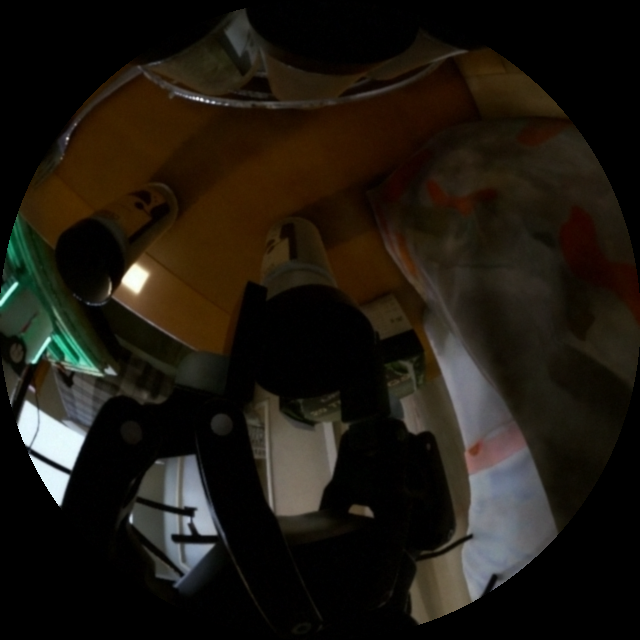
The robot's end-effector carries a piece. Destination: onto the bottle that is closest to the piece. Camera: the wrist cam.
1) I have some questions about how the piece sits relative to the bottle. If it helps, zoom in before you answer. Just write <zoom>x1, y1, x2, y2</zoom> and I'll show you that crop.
<zoom>190, 170, 420, 400</zoom>
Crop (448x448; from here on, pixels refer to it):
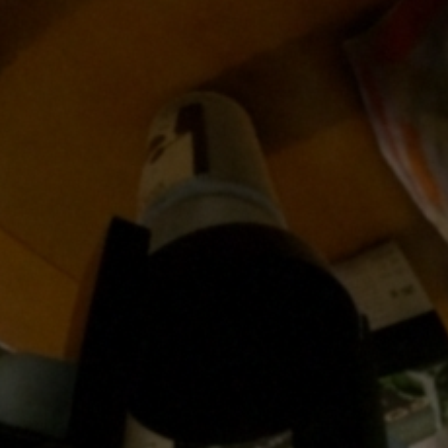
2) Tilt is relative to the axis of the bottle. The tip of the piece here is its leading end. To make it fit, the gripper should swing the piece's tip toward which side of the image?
Right
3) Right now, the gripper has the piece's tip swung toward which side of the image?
Left
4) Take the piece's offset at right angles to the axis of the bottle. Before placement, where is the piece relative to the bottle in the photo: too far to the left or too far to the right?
It's too far to the right.
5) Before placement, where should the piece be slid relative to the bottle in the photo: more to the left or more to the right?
It should be slid more to the left.
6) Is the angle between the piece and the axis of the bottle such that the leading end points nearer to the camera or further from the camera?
further
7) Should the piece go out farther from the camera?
Yes
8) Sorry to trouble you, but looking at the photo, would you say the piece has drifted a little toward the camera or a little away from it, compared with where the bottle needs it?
toward
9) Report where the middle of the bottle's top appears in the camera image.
(212,255)
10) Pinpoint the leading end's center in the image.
(229,327)
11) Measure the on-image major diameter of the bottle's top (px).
158 px
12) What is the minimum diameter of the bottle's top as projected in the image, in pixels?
122 px
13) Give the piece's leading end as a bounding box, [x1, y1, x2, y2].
[111, 221, 336, 405]
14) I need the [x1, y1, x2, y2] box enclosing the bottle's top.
[132, 186, 289, 309]
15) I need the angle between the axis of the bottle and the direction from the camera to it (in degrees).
39.9°
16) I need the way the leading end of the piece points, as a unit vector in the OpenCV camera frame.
[-0.25, -0.56, 0.79]
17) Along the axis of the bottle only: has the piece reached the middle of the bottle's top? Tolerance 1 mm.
no
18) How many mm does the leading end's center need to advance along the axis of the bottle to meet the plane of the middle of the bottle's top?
35 mm
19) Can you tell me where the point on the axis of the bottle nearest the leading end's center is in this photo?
(223,360)
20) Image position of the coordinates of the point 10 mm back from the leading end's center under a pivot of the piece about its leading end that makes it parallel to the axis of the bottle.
(235,370)
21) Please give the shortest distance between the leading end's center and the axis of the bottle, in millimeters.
11 mm
